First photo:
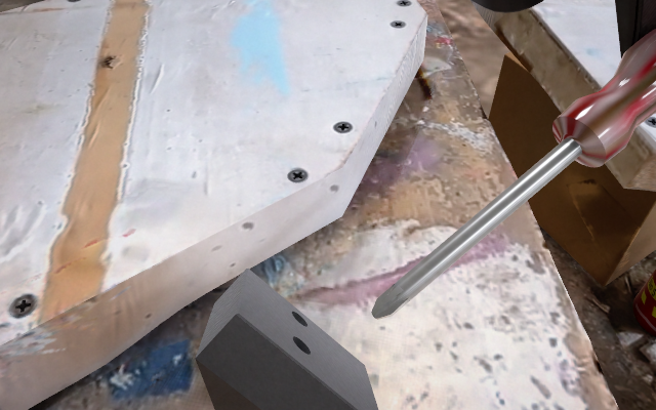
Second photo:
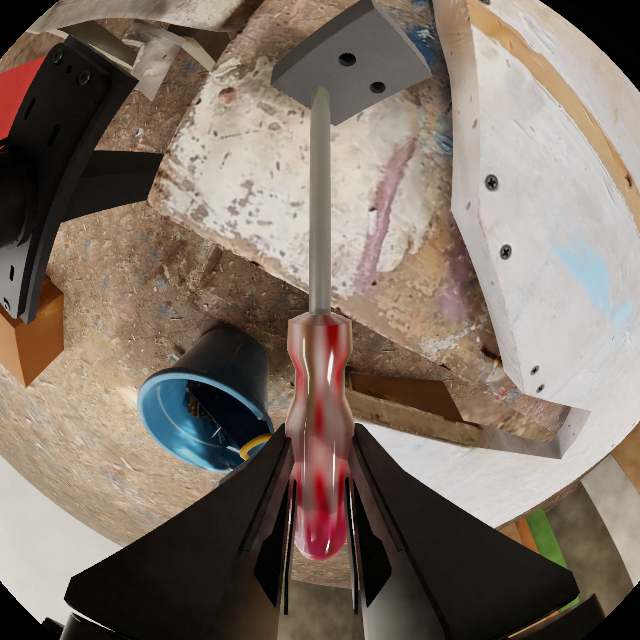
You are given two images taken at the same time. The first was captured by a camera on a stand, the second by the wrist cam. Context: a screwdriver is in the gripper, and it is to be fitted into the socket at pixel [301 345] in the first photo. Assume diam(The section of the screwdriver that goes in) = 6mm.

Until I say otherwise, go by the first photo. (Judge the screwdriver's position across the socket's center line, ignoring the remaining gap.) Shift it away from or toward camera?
Away

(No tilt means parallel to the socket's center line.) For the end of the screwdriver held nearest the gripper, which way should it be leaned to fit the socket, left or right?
left

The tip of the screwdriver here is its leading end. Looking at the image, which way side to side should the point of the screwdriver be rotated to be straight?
Right

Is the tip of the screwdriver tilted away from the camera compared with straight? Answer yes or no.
no

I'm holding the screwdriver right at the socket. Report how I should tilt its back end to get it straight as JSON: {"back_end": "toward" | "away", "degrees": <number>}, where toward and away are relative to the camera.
{"back_end": "toward", "degrees": 13}

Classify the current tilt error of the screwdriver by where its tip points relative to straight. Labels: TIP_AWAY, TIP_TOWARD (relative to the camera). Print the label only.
TIP_TOWARD

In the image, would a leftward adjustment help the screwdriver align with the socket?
Yes
